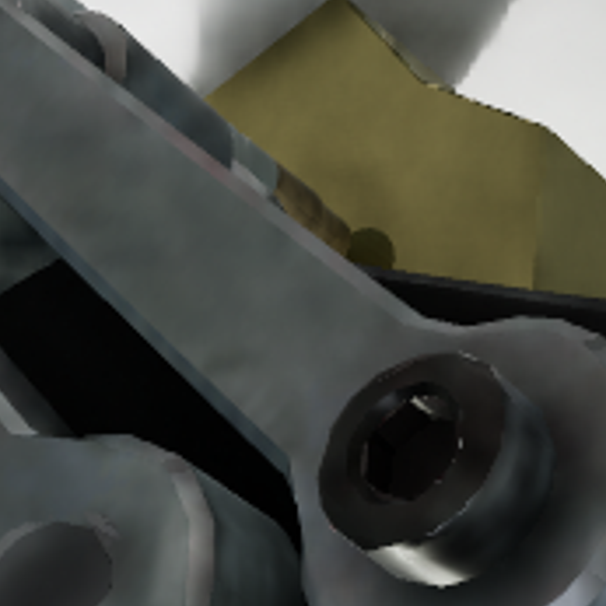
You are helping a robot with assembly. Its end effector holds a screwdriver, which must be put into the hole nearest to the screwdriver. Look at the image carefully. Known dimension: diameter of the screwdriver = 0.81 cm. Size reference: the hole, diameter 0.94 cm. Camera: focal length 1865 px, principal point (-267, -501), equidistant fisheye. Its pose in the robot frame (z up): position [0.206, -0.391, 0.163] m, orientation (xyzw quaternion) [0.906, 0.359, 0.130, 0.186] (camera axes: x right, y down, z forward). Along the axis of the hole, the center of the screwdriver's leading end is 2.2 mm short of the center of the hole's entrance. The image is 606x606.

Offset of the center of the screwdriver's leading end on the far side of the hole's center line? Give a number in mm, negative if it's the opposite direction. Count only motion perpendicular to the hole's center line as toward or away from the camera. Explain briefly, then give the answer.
Leading end at (328, 249), hole at (358, 266)
Gap along the axis ≈ 2.2 mm
Pushed straight in, it lands at (338, 256)
Its miss has a component of 22.1 px away from the camera
Scale that way ≈ 6.62 px/mm
Offset = 22.1 / 6.62 = 3.3 mm
Answer: 3.3

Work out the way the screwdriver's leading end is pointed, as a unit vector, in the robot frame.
[1.00, -0.03, 0.01]

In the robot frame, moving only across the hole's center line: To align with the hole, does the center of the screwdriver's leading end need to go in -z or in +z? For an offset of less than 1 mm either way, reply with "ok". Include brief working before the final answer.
Move down in the image ≈ -0.3 mm, along [0.00, -0.92, 0.40]
Move away from the camera ≈ -3.3 mm, along [0.00, -0.40, -0.92]
z: -0.3 × 0.4 + -3.3 × -0.92 = 2.9 mm
Answer: +z

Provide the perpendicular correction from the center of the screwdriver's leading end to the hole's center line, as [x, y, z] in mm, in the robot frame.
[0.0, 1.6, 2.9]

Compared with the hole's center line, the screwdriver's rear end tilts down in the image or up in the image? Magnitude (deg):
2° up
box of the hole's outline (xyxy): [322, 228, 394, 305]
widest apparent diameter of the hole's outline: 85 px
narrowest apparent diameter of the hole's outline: 63 px
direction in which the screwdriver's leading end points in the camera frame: [0.69, 0.63, 0.36]
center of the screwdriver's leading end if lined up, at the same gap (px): (348, 259)
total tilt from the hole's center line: 2°
